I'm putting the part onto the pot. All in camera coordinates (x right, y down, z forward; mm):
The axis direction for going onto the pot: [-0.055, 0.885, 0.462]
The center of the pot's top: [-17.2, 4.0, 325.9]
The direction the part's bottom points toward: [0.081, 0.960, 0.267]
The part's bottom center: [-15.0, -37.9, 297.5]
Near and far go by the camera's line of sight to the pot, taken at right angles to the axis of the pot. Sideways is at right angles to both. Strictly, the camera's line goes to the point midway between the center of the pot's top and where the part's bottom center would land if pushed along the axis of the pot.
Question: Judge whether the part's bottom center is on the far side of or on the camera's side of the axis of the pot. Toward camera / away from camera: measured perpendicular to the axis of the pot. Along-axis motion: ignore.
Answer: camera's side
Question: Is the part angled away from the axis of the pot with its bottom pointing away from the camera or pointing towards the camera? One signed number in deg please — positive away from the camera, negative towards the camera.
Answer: -12.3
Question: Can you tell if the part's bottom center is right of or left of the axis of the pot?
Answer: left
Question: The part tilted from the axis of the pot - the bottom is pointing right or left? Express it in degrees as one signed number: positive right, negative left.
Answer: +7.3
